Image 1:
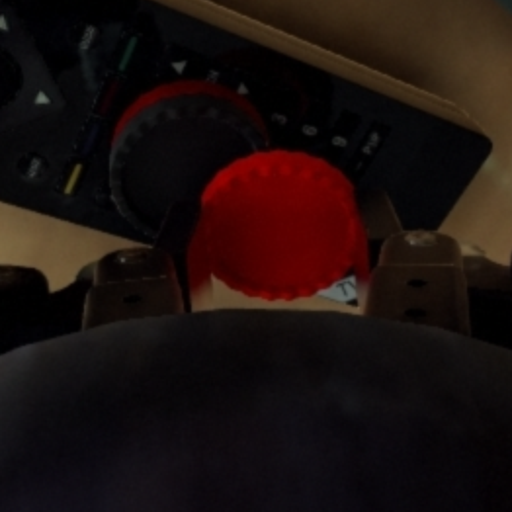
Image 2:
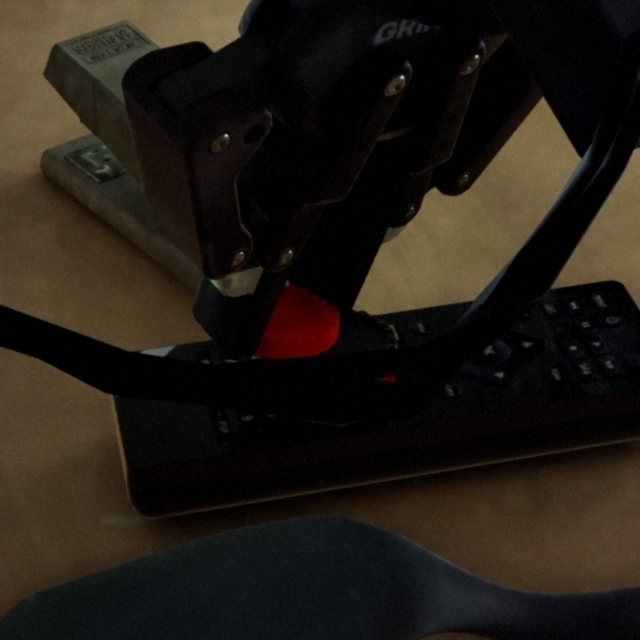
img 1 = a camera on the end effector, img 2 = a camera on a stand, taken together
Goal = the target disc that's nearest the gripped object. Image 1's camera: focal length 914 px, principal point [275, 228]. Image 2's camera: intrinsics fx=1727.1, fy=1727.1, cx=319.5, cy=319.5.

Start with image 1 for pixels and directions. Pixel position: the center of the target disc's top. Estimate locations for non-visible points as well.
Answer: [192, 179]
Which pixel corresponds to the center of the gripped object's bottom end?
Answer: [279, 218]
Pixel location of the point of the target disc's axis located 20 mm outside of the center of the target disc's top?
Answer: [202, 237]
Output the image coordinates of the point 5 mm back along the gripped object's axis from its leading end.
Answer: [280, 233]
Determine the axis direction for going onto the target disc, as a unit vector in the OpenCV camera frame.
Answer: [-0.16, -0.58, 0.80]
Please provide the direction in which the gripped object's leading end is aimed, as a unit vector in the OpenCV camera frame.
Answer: [-0.02, -0.59, 0.81]
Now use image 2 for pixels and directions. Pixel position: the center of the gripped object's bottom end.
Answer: [278, 331]
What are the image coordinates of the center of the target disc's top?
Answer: [338, 340]
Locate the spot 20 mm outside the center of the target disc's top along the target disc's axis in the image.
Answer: [337, 281]
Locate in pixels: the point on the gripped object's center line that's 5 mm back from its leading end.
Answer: [279, 315]
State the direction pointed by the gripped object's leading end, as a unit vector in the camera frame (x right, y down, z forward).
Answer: [-0.07, 0.87, 0.49]
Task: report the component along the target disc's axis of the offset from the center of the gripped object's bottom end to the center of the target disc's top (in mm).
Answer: 7.9 mm
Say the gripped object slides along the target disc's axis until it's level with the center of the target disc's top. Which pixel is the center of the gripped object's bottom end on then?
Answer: [280, 353]
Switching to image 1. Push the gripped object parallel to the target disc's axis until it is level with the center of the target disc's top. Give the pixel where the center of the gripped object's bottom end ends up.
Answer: [273, 197]
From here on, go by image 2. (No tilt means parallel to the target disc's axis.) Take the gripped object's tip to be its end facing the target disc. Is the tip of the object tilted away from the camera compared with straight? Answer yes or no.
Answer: no
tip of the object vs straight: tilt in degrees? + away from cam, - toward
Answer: -6°
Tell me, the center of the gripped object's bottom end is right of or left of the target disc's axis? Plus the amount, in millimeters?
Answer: Left, 16.7 mm
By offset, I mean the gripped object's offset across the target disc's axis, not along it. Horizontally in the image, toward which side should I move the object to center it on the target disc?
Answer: The right.
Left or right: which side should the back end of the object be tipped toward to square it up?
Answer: Left
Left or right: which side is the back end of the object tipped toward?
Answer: Right
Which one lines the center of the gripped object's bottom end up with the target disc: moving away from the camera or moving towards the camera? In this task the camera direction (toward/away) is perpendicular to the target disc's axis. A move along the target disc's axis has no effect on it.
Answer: Away
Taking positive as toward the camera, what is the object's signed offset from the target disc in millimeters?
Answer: +5.2 mm
